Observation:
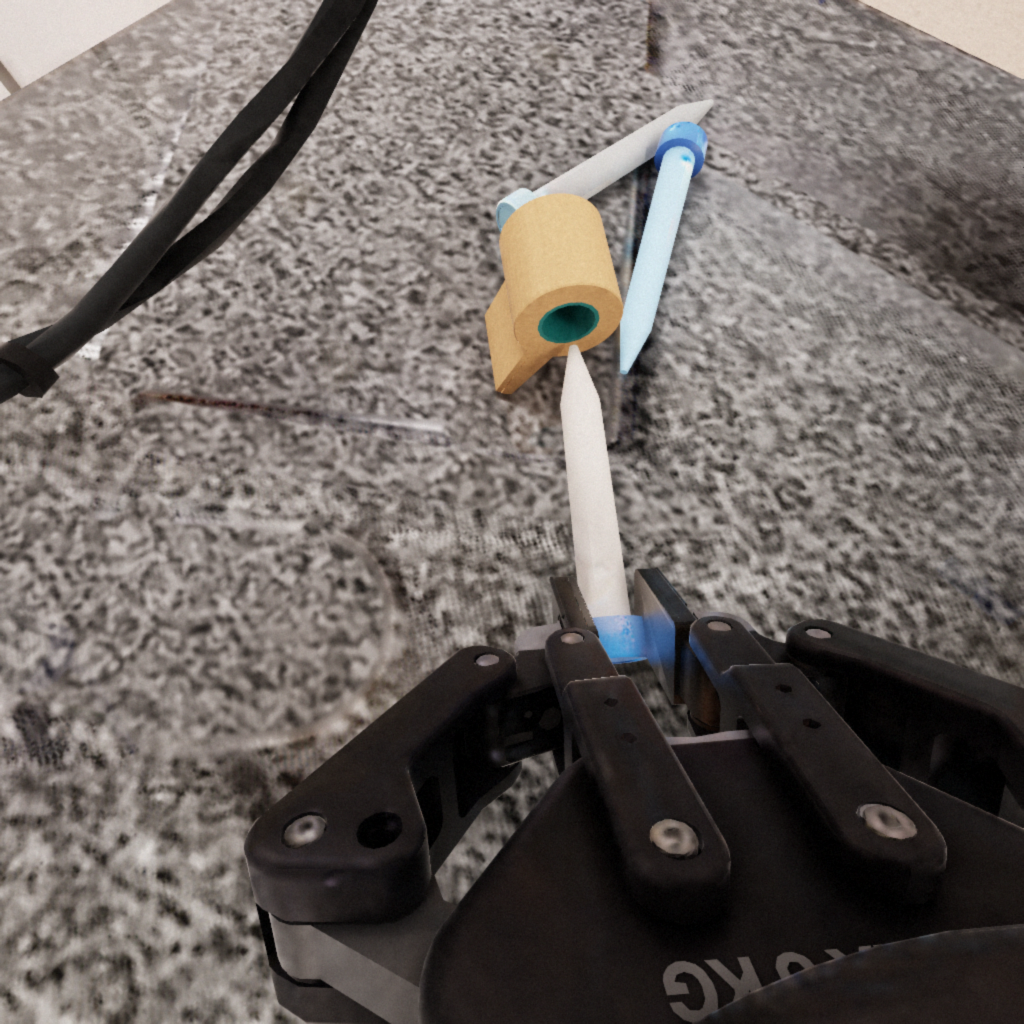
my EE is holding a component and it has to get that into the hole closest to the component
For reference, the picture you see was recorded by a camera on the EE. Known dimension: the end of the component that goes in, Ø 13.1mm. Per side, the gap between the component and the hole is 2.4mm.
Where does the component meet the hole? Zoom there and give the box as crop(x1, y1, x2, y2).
crop(470, 270, 660, 460)
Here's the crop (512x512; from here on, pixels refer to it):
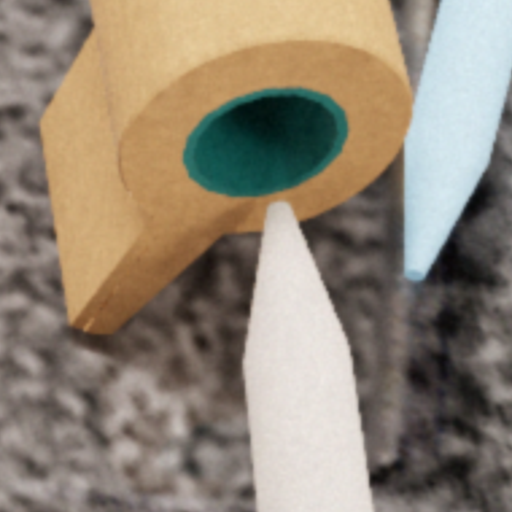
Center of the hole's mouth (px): (265, 144)
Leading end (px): (278, 208)
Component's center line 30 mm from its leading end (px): (303, 415)
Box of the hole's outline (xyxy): [192, 95, 338, 190]
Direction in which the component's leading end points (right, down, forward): [-0.06, -0.94, 0.34]
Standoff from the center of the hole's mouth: 0.004 m
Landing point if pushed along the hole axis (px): (273, 184)
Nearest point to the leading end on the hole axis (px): (270, 169)

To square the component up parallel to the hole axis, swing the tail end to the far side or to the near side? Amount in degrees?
Far side, 1 degree

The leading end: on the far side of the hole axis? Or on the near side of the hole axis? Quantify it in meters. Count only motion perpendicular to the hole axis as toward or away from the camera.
Far side, 0.008 m

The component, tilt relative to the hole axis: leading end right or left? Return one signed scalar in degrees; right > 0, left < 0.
4

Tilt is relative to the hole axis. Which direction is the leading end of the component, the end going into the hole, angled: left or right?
right
